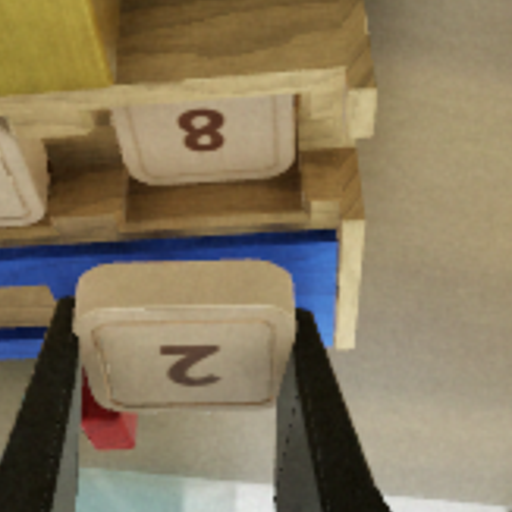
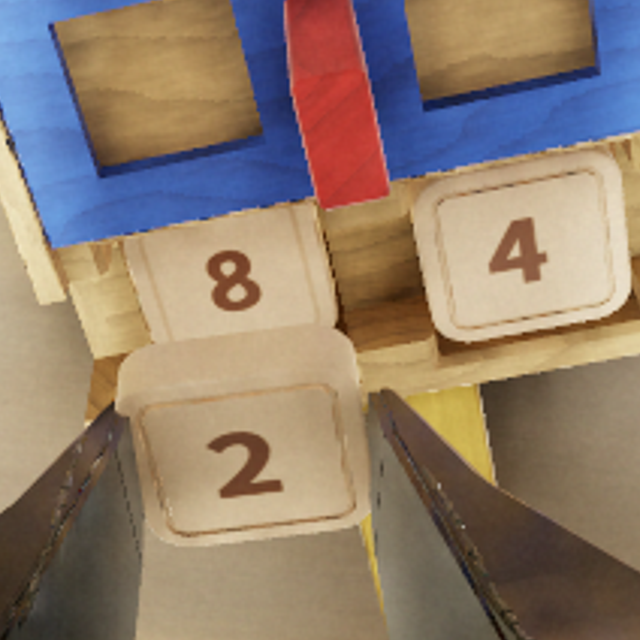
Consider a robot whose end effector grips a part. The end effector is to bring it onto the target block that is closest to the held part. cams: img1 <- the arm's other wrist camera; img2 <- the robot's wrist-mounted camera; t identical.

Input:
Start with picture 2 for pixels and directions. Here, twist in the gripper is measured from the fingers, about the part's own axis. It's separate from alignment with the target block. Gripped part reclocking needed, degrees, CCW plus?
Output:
-7°
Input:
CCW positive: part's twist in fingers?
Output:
+7°
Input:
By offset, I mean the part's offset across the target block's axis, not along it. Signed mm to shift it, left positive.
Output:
2.3 mm
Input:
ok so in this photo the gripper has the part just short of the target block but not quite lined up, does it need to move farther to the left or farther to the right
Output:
farther to the left
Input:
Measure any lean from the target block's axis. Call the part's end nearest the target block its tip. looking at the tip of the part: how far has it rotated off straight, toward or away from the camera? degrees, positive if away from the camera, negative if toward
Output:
-5°
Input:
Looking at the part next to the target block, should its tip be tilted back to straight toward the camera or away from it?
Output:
Its tip should be tilted back away from the camera.
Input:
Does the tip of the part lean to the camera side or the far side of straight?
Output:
It leans to the camera side, by 5°.
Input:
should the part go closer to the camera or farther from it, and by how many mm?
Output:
farther from the camera, 1.9 mm
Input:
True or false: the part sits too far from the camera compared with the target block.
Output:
False
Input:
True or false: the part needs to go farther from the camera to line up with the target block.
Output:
True
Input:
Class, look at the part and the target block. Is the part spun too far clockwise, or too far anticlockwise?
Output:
clockwise
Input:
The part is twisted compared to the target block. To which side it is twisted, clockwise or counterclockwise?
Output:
Clockwise
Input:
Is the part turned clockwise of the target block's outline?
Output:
Yes.
